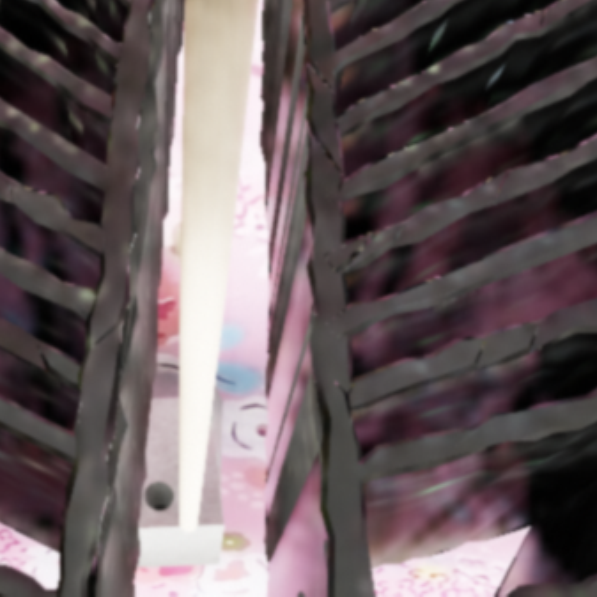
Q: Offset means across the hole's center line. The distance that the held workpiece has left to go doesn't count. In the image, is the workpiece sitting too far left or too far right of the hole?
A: Right
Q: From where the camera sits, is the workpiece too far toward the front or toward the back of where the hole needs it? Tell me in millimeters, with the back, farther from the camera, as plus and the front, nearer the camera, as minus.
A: -7.9 mm
